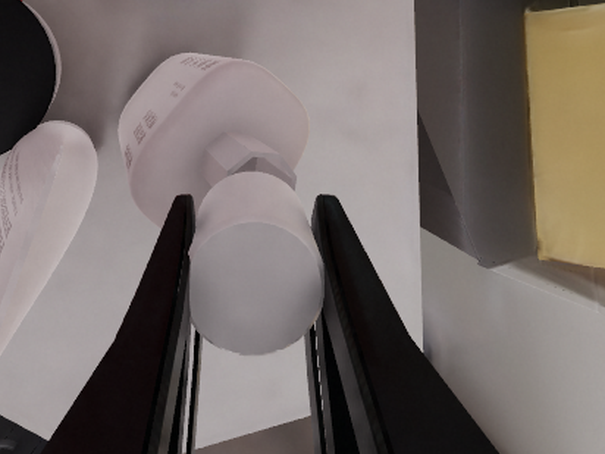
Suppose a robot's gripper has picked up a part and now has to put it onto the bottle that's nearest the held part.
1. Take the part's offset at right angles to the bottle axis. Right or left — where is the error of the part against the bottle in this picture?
Left

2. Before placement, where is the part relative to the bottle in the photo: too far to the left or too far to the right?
It's too far to the left.

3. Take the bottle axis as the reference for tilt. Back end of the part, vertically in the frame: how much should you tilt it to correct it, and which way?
3°, down

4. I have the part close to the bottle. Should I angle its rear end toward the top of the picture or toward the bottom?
Bottom

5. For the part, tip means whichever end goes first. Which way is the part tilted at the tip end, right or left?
Right

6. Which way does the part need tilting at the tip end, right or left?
Left

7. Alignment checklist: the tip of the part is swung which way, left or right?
right

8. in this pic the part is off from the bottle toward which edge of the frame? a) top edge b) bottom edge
b

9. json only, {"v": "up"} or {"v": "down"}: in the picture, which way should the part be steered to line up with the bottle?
{"v": "up"}
